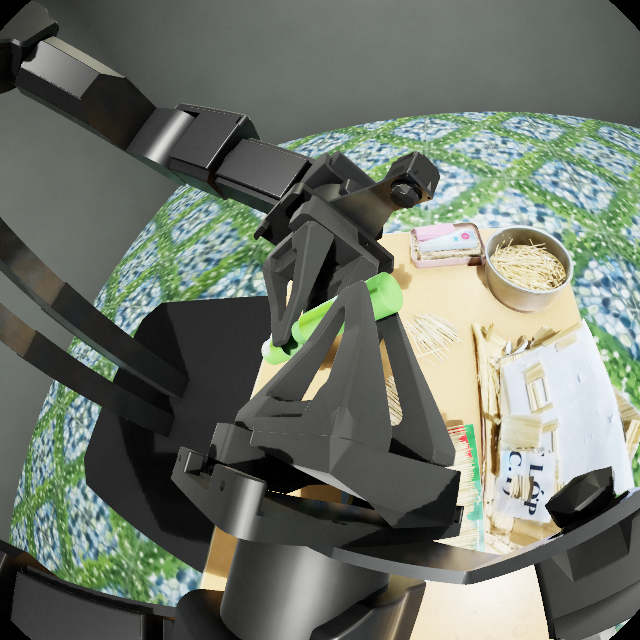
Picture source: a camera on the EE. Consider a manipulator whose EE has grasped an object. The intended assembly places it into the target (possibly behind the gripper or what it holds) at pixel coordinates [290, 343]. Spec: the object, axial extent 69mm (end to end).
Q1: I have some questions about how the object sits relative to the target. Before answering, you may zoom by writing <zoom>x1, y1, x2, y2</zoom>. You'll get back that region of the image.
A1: <zoom>240, 280, 340, 380</zoom>
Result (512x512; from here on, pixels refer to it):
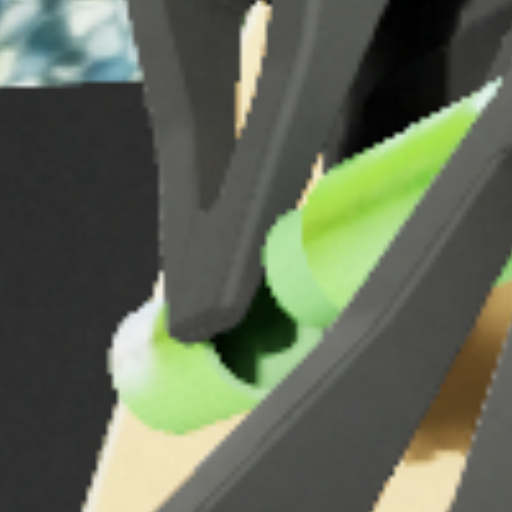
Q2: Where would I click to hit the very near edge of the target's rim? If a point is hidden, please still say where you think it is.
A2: (213, 350)
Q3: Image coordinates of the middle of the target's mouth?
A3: (260, 327)
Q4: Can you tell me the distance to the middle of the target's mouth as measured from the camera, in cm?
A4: 19.5 cm
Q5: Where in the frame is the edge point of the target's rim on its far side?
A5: (305, 305)
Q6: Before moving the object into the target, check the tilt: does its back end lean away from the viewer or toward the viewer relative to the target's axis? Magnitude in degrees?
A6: away, 1°
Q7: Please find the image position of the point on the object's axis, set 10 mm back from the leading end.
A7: (367, 245)
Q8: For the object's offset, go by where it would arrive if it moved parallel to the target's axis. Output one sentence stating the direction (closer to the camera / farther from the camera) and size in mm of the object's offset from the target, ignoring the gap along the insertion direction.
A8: The object is 2 mm closer to the camera.
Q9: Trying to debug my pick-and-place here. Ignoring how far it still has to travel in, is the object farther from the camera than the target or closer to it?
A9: Closer
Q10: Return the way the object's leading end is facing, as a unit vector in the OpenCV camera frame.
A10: [-0.63, 0.30, 0.72]
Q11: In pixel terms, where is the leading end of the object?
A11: (316, 269)
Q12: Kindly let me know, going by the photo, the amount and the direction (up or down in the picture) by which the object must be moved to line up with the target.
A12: Down, 4 mm
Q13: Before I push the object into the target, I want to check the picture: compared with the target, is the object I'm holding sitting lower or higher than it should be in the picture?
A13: higher
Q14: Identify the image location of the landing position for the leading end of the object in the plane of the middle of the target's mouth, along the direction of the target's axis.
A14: (236, 308)
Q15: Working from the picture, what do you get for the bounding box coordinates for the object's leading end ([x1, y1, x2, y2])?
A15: [264, 210, 365, 329]
